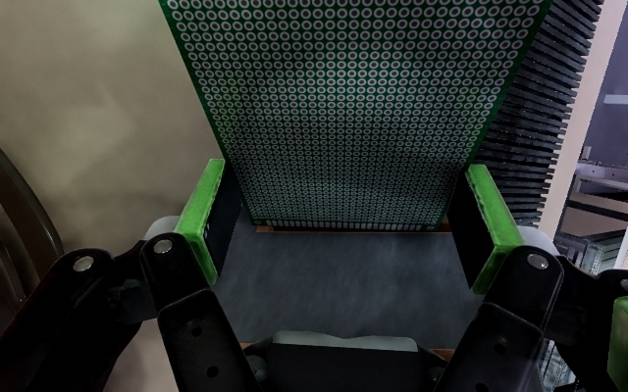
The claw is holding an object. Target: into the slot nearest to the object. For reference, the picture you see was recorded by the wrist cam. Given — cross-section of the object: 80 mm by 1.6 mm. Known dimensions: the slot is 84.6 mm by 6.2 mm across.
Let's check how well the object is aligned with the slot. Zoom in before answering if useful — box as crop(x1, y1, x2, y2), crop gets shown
crop(170, 0, 560, 390)
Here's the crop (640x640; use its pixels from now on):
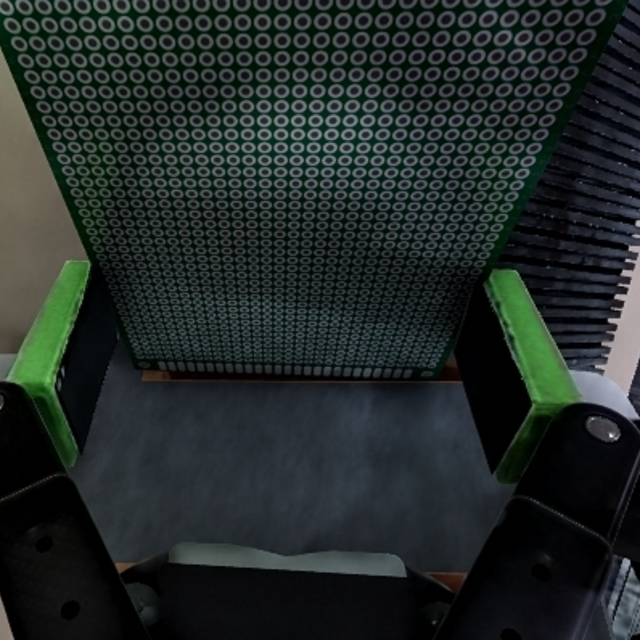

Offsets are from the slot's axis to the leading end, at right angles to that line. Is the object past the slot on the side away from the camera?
No

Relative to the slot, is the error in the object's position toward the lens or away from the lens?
Toward the lens

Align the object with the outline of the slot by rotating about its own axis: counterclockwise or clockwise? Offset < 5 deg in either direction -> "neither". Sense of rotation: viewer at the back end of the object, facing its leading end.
neither

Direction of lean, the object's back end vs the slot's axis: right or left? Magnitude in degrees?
0.8 deg right

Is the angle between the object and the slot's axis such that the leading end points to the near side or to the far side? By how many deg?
0.1 deg to the far side

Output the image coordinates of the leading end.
x=283, y=372

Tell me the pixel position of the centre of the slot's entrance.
x=318, y=370

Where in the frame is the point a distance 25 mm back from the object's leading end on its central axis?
x=284, y=321

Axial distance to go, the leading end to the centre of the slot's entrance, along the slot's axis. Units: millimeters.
1.5 mm

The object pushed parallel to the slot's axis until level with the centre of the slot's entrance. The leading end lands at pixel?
x=283, y=374

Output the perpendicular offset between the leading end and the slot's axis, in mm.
9.6
